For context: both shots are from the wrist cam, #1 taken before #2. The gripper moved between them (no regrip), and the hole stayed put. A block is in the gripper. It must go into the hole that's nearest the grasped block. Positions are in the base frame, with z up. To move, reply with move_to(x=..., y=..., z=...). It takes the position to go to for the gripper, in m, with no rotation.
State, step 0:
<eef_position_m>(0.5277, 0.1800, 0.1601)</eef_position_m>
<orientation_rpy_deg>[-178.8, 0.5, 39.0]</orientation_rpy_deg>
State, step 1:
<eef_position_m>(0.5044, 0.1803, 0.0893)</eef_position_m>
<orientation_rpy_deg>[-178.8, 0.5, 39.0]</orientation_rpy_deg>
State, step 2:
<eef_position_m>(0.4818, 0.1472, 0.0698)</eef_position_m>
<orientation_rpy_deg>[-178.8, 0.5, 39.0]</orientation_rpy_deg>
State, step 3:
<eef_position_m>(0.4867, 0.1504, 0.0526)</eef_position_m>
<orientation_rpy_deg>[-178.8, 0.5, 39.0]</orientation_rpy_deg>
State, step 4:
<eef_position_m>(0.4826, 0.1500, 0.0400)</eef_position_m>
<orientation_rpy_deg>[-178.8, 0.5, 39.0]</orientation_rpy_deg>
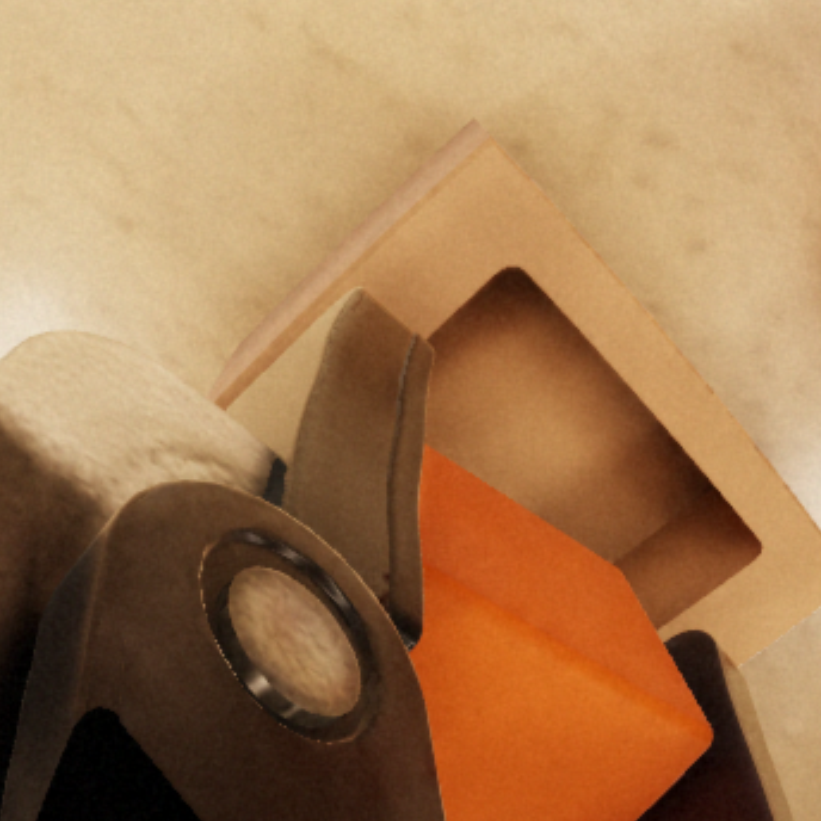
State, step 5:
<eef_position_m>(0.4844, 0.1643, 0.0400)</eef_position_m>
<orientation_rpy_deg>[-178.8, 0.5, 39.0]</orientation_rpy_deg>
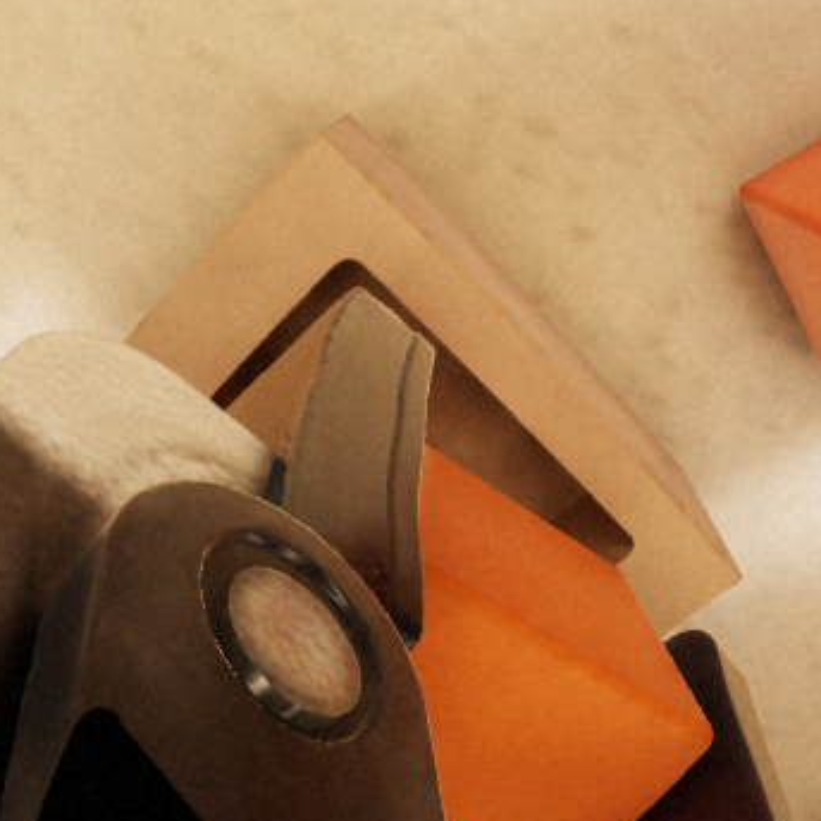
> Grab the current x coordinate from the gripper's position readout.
0.4844 m
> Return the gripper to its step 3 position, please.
move_to(x=0.4867, y=0.1504, z=0.0526)
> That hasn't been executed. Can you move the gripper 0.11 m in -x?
move_to(x=0.3744, y=0.1643, z=0.0400)
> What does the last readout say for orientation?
[-178.8, 0.5, 39.0]
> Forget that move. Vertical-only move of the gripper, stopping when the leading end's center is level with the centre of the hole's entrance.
move_to(x=0.4844, y=0.1643, z=0.0360)
